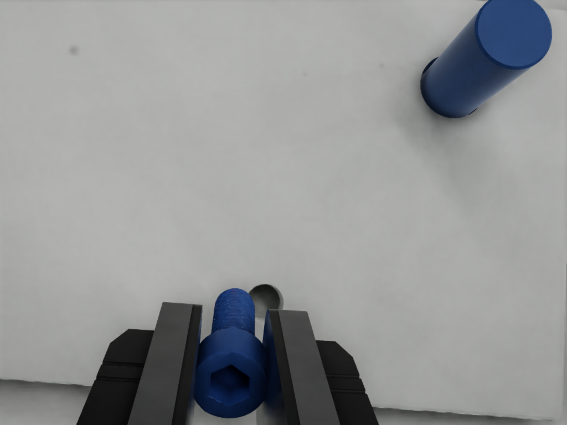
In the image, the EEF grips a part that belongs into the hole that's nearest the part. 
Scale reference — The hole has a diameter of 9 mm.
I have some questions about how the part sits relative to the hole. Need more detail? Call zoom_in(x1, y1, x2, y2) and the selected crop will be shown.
zoom_in(160, 230, 330, 400)
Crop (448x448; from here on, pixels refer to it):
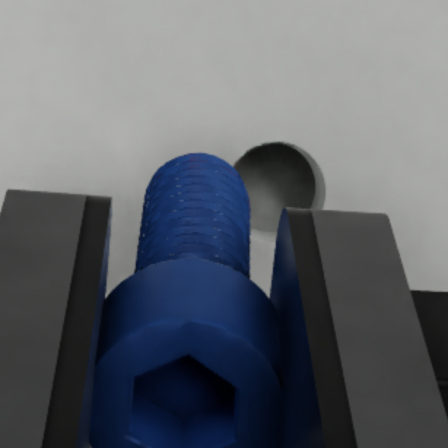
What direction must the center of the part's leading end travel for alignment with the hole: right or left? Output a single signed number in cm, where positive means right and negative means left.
+0.7
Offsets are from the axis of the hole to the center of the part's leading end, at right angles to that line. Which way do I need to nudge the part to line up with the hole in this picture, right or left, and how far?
Right, 7 mm
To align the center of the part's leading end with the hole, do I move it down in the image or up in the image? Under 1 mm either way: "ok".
ok
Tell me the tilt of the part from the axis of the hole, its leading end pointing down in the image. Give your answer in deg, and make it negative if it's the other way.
-25
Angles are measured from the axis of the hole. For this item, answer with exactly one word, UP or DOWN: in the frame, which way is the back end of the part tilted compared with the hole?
DOWN
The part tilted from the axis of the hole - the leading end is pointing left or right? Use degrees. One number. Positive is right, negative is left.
+1
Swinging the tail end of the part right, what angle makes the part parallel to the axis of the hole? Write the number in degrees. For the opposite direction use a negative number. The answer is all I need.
+1
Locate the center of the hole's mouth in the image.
[275, 191]
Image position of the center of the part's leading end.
[197, 200]
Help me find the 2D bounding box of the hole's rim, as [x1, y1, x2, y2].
[227, 143, 323, 241]
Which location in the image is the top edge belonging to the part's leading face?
[197, 152]
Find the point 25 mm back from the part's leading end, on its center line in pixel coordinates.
[185, 382]
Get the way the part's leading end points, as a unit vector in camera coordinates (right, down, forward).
[-0.04, -0.31, 0.95]
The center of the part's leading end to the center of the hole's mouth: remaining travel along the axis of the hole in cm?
Hard to tell from nearly end-on: roughly 1.3 to 2.9 cm. A side view would help.
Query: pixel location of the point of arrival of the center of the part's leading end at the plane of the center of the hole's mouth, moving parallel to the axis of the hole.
[201, 190]
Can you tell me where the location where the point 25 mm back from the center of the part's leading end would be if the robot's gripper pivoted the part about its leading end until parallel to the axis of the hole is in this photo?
[191, 217]
